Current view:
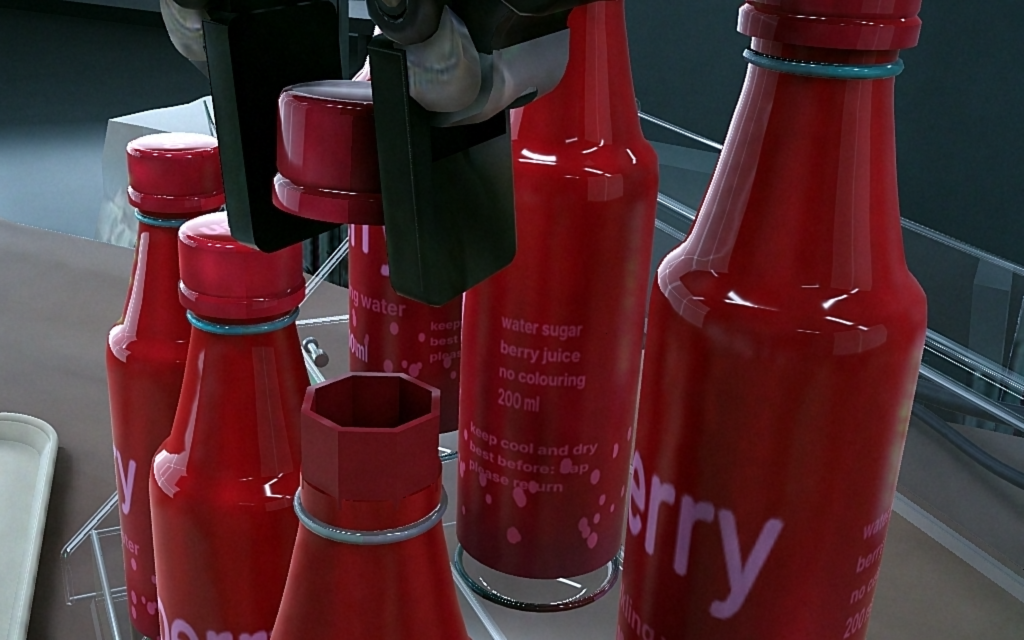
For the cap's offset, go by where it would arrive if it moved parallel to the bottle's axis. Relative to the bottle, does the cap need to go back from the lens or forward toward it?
Forward toward the lens, 1.6 mm.

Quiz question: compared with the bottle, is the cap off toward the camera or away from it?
Away from it

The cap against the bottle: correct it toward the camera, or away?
toward the camera

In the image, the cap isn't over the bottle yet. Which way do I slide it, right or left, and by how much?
Right, 0.8 mm

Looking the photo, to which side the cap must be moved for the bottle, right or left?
Right

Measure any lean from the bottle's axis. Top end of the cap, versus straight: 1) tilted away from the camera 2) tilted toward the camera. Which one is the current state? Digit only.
1

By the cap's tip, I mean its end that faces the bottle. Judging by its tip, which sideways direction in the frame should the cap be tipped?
Right

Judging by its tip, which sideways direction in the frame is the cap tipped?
Left

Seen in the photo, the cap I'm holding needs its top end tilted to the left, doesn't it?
Yes
